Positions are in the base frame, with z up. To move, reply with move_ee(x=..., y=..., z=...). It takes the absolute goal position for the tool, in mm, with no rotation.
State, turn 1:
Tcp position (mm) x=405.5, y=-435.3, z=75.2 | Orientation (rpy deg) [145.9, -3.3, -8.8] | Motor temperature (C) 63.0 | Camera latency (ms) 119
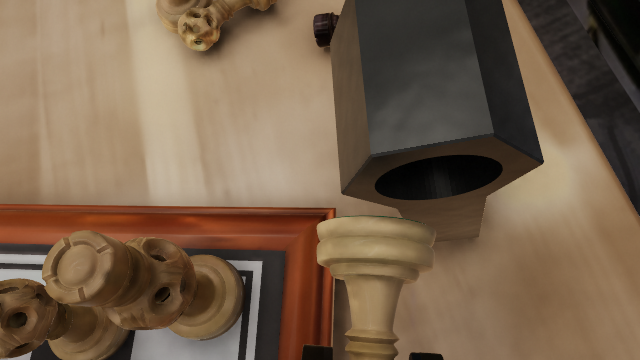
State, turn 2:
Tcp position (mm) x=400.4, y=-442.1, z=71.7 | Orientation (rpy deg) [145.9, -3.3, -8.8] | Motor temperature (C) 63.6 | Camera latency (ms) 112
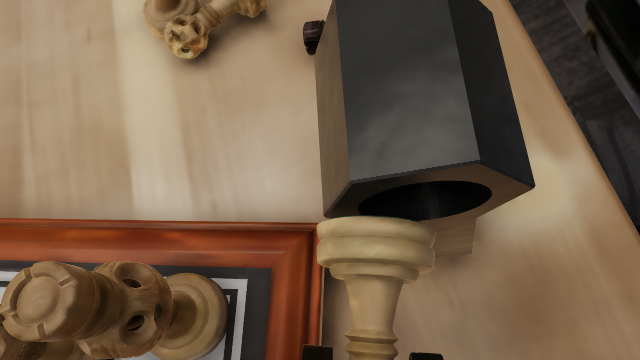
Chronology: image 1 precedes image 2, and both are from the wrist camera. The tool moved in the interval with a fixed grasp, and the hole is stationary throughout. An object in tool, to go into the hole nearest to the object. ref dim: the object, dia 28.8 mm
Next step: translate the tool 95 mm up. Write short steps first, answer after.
Now at x=400.4, y=-442.1, z=71.7
Move by x=0.0, y=0.0, z=95.0
x: 400.4 + 0.0 = 400.4
y: -442.1 + 0.0 = -442.1
z: 71.7 + 95.0 = 166.7
Answer: move_ee(x=400.4, y=-442.1, z=166.7)
